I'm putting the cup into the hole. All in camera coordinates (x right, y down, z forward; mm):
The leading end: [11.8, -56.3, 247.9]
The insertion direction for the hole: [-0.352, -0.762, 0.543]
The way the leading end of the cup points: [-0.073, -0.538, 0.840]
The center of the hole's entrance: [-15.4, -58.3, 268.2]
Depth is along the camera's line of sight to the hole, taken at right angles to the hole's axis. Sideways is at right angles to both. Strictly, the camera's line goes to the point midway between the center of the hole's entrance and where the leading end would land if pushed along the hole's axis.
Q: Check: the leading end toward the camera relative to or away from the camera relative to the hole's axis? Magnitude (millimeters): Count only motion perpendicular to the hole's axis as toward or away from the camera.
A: Toward, 7.0 mm

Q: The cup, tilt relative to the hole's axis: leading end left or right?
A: Right

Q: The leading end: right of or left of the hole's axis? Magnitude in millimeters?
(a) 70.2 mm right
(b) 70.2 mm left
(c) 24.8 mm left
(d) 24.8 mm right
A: d

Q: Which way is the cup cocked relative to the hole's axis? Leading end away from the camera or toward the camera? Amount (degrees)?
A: Away, 26°
